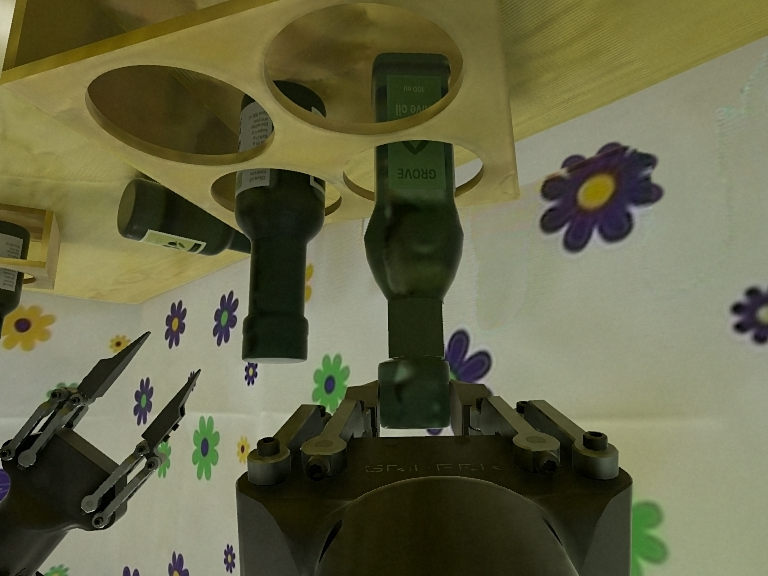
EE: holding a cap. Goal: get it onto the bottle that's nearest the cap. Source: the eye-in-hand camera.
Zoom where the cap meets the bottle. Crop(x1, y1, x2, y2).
crop(350, 320, 470, 440)
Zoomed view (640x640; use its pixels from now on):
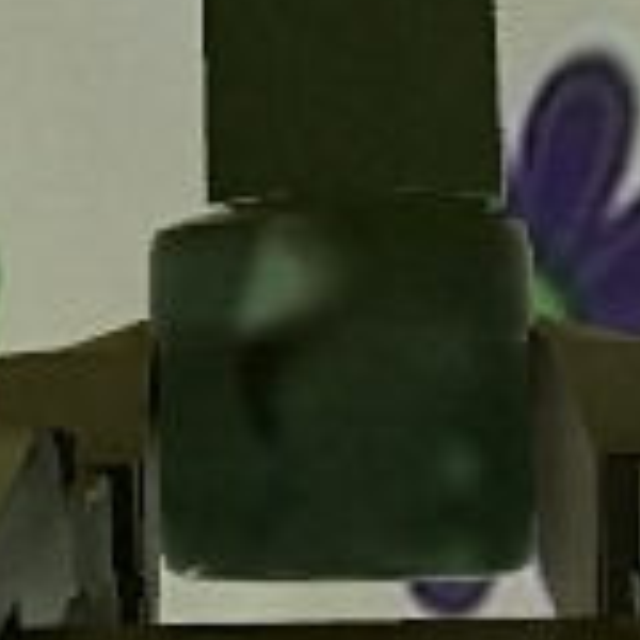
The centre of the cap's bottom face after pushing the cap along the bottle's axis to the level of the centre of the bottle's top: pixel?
(337, 204)
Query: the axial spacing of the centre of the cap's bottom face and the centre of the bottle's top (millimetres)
1 mm
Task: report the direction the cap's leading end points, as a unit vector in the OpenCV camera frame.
[-0.02, -0.97, 0.23]
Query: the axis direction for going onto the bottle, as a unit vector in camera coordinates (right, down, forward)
[-0.01, -0.97, 0.24]
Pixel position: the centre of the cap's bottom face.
(337, 218)
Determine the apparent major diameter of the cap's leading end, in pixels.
373 px
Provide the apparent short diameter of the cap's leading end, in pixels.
31 px
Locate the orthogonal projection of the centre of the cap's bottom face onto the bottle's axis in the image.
(359, 220)
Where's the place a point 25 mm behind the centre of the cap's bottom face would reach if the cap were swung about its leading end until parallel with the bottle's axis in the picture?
(346, 527)
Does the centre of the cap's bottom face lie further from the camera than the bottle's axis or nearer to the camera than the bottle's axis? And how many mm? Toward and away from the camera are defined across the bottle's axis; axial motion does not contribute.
Hard to tell from this view: probably between 14 mm nearer and 5 mm further. I'd look again from closer, or from another side.
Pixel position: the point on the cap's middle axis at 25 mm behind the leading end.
(347, 527)
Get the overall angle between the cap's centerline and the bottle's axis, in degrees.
0.8 deg
